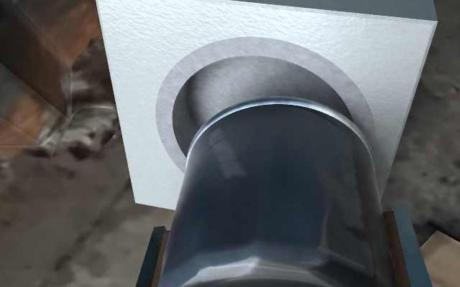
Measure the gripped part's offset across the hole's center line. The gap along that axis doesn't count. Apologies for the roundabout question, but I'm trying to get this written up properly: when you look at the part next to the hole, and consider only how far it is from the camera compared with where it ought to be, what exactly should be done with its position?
Move it closer to the camera
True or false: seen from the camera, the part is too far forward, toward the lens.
False
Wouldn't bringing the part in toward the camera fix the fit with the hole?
Yes
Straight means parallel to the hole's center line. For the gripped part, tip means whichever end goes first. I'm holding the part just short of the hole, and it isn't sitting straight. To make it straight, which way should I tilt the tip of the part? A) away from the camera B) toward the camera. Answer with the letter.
B
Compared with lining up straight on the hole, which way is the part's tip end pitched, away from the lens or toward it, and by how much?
Away from the lens, 3°
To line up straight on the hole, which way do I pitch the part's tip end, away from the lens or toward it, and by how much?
Toward the lens, 3°
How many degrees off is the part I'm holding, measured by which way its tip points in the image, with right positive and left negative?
-7°
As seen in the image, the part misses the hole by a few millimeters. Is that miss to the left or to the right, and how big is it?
To the right, 9.5 mm
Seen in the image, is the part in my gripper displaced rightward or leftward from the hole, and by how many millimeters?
Rightward, 9.5 mm
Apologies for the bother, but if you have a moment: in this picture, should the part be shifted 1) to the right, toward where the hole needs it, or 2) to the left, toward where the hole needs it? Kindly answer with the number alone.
2
